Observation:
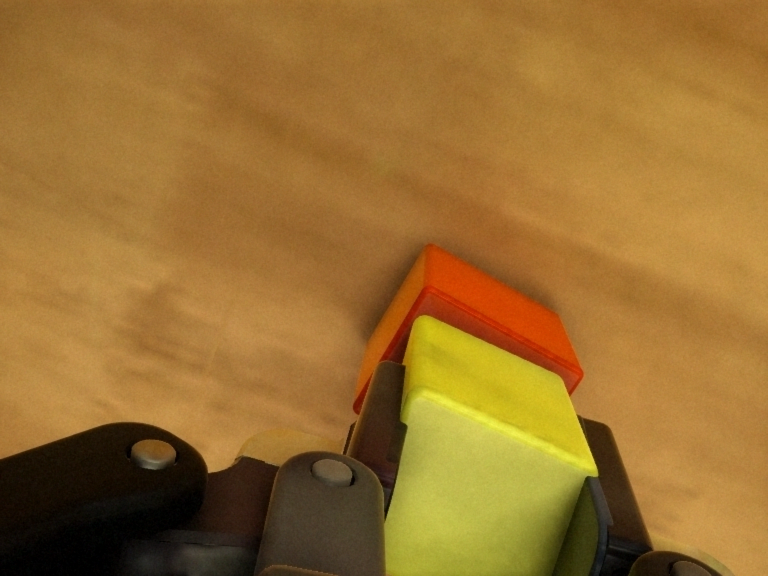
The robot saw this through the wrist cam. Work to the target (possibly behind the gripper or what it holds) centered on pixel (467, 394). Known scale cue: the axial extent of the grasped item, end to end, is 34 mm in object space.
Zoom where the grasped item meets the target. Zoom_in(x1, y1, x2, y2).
zoom_in(210, 136, 650, 576)
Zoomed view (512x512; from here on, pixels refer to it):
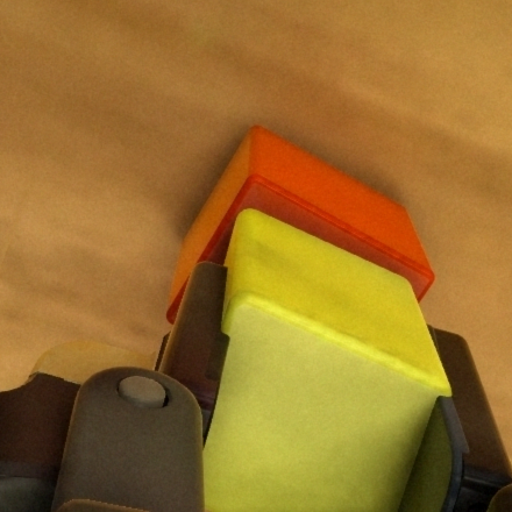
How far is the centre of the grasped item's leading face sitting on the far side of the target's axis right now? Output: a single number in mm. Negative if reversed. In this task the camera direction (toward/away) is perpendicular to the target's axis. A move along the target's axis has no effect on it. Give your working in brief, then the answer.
Leading end at [301, 326], target at [299, 300]
Gap along the axis ≈ 1.6 mm
Pushed straight on, it lands at [300, 322]
Its miss has a component of 22.0 px away from the camera
Scale that way ≈ 5.95 px/mm
Offset = 22.0 / 5.95 = 3.7 mm
Answer: 3.7
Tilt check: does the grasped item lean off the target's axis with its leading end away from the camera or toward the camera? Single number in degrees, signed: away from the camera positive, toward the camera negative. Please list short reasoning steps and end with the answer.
Leading end at [301, 326]
30 mm back along its center line: [308, 429]
If it were straight, that would be at [310, 434]
The difference has a component of 5.3 px toward the camera
At about 7.18 px/mm, that's 5.3 / 7.18 = 0.7 mm
Its rear end leans asin(0.7 / 30) = 1° that way, so its leading end points away from the camera
Answer: 1
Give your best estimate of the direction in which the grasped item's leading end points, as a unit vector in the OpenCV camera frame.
[0.07, -0.27, 0.96]
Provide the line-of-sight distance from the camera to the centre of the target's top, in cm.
14.7 cm
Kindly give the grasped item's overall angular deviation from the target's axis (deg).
1 degree
